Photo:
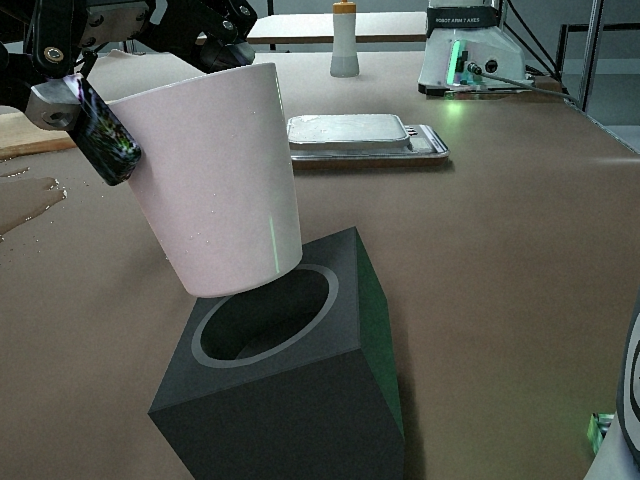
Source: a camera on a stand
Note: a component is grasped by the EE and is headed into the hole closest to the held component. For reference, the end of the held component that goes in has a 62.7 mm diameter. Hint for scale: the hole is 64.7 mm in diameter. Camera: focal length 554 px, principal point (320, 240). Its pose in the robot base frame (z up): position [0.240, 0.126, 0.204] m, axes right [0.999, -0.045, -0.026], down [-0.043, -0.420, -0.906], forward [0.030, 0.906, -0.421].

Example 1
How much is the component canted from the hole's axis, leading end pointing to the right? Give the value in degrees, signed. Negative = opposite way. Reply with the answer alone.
-10
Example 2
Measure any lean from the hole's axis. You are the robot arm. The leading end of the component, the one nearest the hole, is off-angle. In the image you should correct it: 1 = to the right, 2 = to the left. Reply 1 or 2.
1
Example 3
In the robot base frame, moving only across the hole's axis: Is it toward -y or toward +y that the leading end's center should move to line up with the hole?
-y
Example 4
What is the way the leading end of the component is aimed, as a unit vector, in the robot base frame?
[0.23, -0.17, -0.96]
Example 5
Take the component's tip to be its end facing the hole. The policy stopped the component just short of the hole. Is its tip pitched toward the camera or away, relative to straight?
Its tip is pitched toward the camera.
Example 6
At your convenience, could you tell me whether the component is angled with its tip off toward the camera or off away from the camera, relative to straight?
Toward
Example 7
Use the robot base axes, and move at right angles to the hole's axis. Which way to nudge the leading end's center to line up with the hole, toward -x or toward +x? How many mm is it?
0.7 mm +x
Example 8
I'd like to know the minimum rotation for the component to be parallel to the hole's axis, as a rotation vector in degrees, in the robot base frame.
[9, -8, 4]
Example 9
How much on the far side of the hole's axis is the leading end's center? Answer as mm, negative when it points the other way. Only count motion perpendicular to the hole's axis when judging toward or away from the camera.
5.2
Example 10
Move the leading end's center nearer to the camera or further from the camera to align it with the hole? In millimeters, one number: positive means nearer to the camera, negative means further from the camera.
5.2
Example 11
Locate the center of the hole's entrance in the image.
(264, 311)
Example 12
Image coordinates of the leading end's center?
(246, 274)
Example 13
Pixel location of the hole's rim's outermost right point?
(325, 276)
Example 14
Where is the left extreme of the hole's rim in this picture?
(200, 346)
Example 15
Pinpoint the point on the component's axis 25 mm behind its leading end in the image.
(229, 222)
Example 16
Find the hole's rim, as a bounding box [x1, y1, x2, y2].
[200, 269, 329, 360]
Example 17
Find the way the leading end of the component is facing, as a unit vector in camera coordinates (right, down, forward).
[0.26, 0.93, 0.25]
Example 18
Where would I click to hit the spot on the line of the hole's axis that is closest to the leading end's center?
(246, 279)
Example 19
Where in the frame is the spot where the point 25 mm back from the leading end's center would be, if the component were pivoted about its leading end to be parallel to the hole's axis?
(220, 227)
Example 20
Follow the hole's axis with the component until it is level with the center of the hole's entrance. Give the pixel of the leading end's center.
(263, 305)
